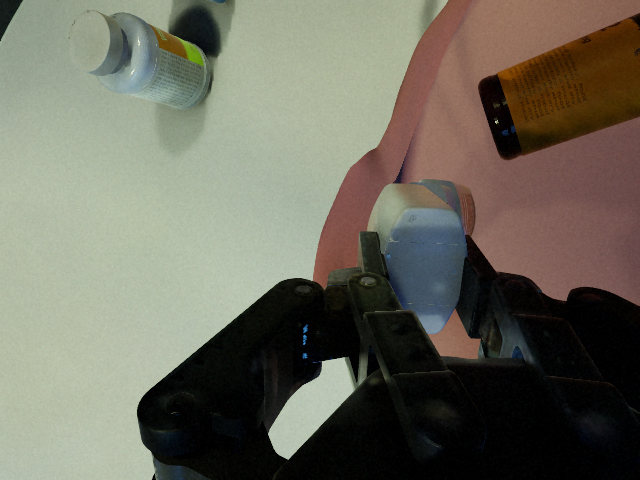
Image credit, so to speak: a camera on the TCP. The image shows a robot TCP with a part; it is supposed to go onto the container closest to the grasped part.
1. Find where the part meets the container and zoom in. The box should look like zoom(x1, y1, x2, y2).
zoom(290, 160, 520, 390)
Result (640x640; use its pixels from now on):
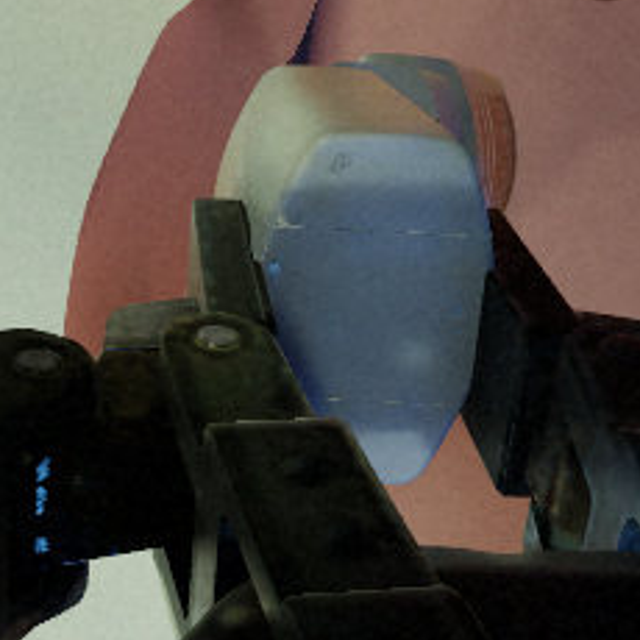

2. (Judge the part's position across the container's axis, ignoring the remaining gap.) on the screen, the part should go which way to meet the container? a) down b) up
b

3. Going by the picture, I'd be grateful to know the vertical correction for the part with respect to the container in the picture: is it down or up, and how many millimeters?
Up, 3.2 mm

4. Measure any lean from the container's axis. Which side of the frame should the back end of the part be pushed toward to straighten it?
Left

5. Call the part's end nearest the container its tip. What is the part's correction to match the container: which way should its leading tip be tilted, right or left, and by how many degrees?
Right, 24 degrees

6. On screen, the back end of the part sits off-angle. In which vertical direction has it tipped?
Down

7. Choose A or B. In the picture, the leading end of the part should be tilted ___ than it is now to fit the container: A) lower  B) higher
A

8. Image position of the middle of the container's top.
(360, 186)

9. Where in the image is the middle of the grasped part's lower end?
(307, 210)

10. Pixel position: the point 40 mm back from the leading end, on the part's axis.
(361, 305)

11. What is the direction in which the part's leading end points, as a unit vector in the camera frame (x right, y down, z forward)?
[0.00, -0.31, 0.95]

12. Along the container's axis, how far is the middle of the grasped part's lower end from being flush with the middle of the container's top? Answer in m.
Can't tell exactly when looking along the axis: roughly 0.0060 to 0.0270 m. A side view would settle it.

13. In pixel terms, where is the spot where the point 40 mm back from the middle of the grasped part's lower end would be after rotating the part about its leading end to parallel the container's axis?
(227, 232)

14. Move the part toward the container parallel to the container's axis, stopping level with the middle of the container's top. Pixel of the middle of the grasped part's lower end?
(327, 205)

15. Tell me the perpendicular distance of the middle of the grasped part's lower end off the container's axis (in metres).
0.0062 m
